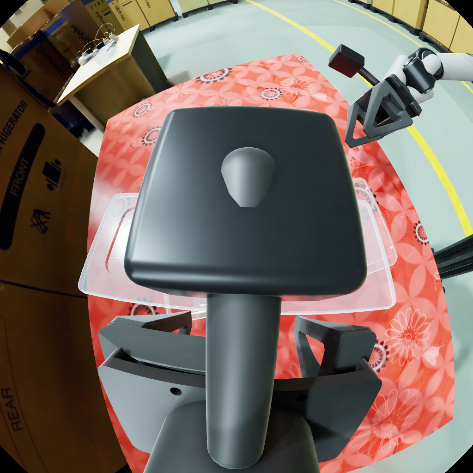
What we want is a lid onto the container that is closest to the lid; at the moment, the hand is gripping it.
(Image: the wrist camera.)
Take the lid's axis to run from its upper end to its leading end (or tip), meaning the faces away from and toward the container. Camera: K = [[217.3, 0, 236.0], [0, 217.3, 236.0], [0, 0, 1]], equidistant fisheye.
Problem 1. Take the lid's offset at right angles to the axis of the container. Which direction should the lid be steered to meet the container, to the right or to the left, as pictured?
It should be steered to the right.
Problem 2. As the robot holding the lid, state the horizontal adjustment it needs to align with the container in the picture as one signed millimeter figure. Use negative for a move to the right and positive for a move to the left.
-31.2 mm
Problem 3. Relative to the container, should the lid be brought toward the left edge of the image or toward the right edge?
It should be brought toward the right edge.
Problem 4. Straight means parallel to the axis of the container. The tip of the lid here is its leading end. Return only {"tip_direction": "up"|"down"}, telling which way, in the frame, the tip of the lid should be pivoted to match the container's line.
{"tip_direction": "up"}
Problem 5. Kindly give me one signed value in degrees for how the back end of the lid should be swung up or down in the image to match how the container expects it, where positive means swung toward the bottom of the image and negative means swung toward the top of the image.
+14.4°
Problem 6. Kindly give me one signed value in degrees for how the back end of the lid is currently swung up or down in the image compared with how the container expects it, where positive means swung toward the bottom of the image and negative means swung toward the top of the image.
-14.4°
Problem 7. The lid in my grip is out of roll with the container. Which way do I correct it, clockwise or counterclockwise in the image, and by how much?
Counterclockwise, by 13.8°.
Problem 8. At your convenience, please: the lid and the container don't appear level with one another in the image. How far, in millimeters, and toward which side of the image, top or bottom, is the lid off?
Toward the bottom, 10.8 mm
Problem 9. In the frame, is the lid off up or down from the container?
down
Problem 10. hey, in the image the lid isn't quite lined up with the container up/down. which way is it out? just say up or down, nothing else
down
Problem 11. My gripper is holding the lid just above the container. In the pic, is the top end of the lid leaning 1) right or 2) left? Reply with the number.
1
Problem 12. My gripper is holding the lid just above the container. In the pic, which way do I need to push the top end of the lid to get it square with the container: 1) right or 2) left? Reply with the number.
2
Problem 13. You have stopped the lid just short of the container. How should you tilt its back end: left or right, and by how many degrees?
Left, 10.3°
